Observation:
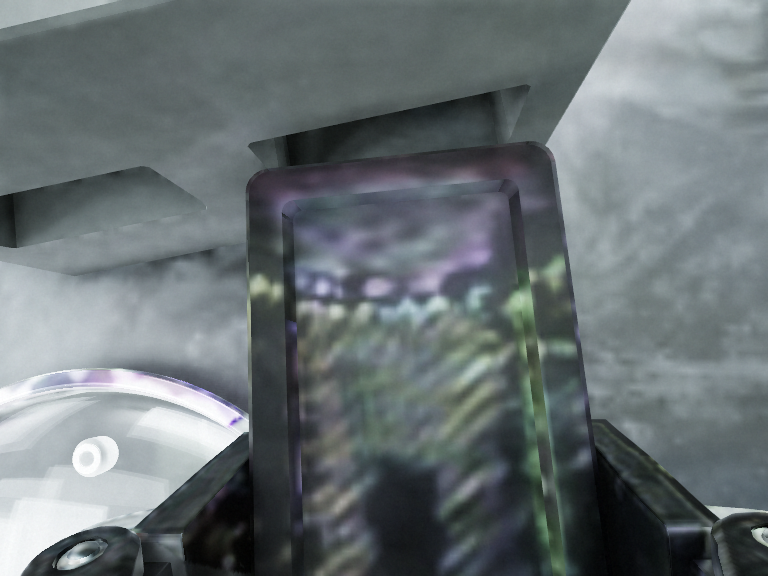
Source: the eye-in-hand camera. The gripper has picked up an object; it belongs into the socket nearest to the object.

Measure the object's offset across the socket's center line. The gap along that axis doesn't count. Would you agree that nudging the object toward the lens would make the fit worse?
Yes
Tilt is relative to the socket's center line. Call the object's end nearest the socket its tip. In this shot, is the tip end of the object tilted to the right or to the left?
It's tilted to the right.
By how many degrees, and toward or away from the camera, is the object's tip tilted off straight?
3 degrees, away from the camera.
